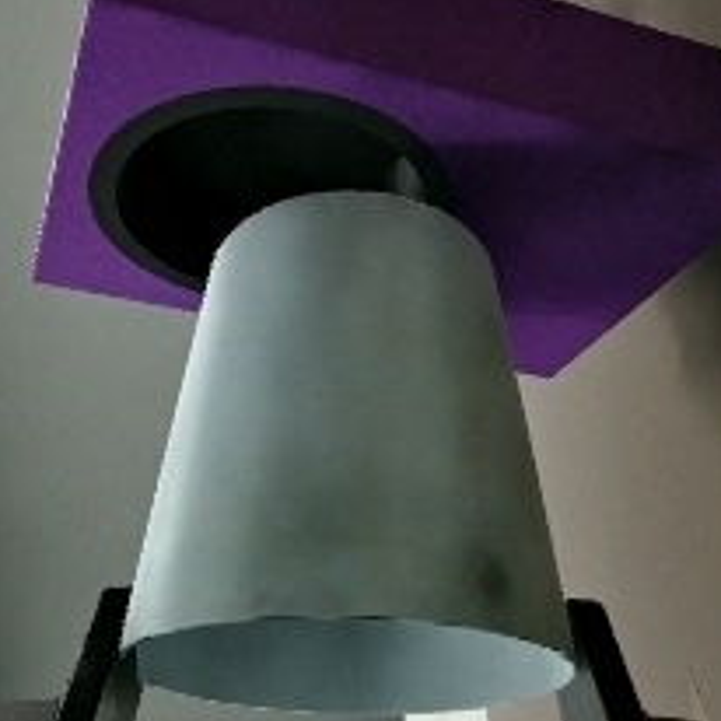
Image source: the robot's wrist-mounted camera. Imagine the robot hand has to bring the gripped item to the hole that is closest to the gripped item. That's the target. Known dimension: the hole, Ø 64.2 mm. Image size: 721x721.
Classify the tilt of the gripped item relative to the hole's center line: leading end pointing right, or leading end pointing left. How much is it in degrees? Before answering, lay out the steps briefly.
Leading end at (353,262)
50 mm back along its center line: (348,489)
If it were straight, that would be at (352,489)
The difference has a component of 3.9 px left
At about 5.43 px/mm, that's 3.9 / 5.43 = 0.7 mm
Its tail end leans asin(0.7 / 50) = 1° that way, so its leading end points right
Final answer: right, 1°

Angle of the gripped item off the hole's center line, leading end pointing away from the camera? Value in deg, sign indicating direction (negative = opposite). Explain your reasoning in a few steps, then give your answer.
If it were straight, the gripped item would be seen about 57° from end-on
It's seen about 57° from end-on
Its tail end leans 57 - 57 = 0°
Final answer: 0

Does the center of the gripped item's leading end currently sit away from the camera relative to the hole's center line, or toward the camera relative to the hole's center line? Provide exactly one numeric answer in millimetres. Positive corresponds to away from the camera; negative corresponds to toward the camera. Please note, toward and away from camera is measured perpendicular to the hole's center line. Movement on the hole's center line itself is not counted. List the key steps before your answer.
Leading end at (353,262), hole at (271,211)
Gap along the axis ≈ 8.1 mm
Pushed straight in, it lands at (353,231)
Its miss has a component of 17.3 px away from the camera
Scale that way ≈ 2.78 px/mm
Offset = 17.3 / 2.78 = 6.2 mm
Final answer: 6.2

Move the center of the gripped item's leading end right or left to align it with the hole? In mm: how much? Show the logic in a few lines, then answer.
Leading end at (353,262), hole at (271,211)
Gap along the axis ≈ 8.1 mm
Pushed straight in, it lands at (353,231)
Its miss has a component of 81.9 px right
Scale that way ≈ 4.75 px/mm
Offset = 81.9 / 4.75 = 17.2 mm
Final answer: left, 17.2 mm

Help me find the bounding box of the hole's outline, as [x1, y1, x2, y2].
[116, 106, 425, 292]

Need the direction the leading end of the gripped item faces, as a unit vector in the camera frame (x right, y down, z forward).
[0.03, -0.85, 0.52]
